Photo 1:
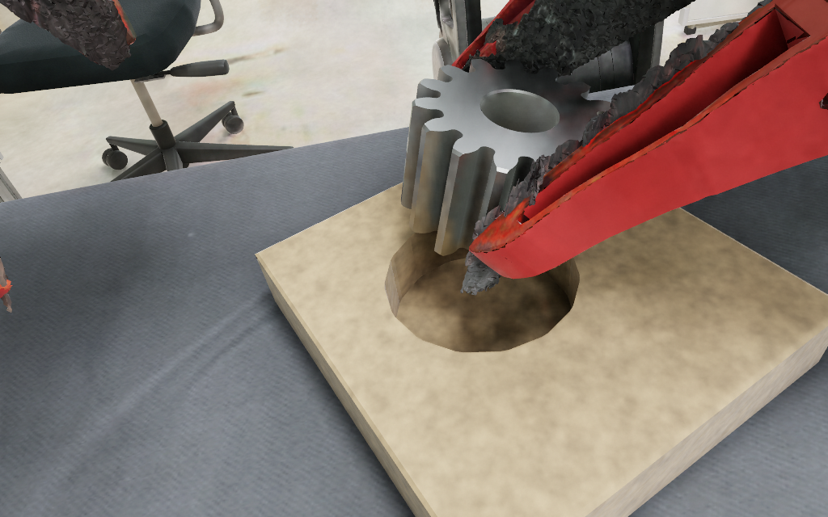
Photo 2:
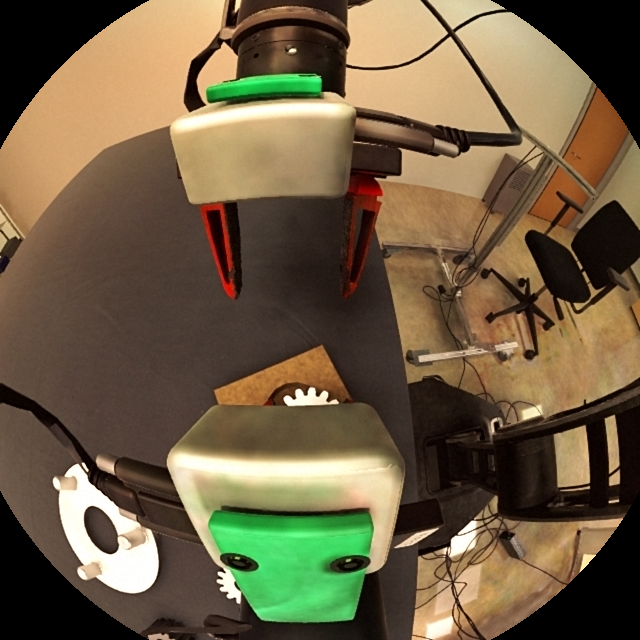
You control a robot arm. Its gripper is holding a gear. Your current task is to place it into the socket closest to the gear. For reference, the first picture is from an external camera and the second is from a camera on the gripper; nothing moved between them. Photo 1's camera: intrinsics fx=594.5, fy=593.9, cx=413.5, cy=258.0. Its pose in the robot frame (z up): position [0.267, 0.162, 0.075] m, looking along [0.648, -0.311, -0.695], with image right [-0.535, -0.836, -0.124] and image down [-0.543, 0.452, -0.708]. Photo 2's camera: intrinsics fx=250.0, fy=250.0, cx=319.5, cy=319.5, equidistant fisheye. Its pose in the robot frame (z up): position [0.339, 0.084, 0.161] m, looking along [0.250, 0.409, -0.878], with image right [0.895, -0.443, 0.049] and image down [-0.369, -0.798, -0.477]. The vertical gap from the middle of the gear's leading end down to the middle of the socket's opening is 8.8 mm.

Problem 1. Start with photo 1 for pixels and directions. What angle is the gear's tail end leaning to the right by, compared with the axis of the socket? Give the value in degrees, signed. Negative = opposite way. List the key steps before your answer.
Bottom at [494, 207]
20 mm back along its center line: [513, 132]
If it were straight, that would be at [491, 132]
The difference has a component of 22.8 px to the right
At about 5.02 px/mm, that's 22.8 / 5.02 = 4.5 mm
Its tail end leans asin(4.5 / 20) = 13° that way, so its bottom points to the left
=> 13

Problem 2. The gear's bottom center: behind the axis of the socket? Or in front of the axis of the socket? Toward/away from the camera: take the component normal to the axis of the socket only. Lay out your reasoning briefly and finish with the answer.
Bottom at [494, 207], socket at [479, 274]
Gap along the axis ≈ 8.8 mm
Pushed straight in, it lands at [495, 236]
Its miss has a component of 37.0 px away from the viewer
Scale that way ≈ 3.06 px/mm
Offset = 37.0 / 3.06 = 12.1 mm
=> Behind

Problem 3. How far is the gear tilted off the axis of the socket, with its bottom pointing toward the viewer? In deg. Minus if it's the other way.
0
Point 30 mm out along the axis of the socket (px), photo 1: [472, 163]
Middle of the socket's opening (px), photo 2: [295, 410]
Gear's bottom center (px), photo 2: [310, 417]
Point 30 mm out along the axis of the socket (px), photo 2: [292, 403]
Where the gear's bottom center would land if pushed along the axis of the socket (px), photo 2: [310, 418]

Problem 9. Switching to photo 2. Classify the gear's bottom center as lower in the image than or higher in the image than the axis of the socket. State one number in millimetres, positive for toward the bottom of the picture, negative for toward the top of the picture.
5.8

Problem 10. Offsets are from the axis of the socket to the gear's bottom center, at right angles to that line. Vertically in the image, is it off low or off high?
Low

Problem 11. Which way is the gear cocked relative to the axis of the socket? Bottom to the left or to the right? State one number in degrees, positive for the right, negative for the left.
2
